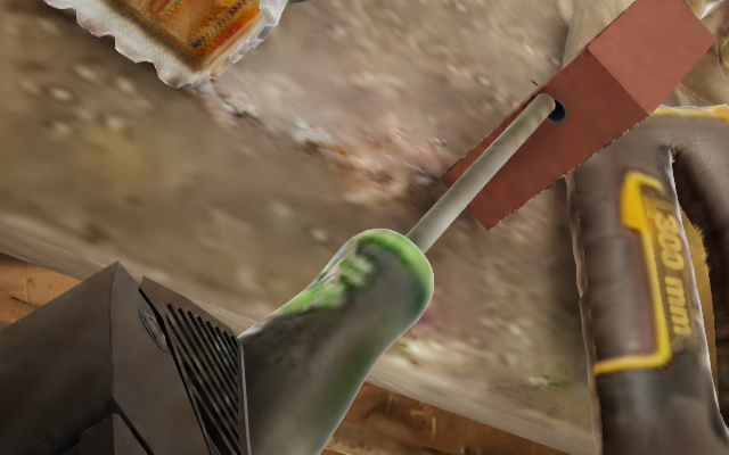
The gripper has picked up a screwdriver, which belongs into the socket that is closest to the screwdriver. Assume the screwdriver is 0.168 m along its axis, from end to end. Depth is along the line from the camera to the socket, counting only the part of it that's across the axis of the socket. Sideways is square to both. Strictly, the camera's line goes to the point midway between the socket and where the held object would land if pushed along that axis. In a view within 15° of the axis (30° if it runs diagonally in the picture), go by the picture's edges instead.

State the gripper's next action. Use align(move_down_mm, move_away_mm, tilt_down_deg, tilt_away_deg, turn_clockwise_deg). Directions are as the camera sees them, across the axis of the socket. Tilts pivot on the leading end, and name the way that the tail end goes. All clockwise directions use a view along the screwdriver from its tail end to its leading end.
align(3.0, 1.9, -1, 1, 0)
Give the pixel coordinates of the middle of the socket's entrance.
[553, 110]
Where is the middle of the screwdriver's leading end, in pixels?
[546, 101]
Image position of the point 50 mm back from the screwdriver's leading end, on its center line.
[443, 205]
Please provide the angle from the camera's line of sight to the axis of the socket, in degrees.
41°
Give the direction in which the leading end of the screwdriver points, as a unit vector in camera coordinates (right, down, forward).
[0.60, -0.56, 0.58]
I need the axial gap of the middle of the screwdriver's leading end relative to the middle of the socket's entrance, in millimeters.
2 mm
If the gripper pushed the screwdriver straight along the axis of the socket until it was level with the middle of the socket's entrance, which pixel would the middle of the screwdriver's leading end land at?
[549, 98]
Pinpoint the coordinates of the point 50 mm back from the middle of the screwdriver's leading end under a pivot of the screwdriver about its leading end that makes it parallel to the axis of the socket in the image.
[440, 204]
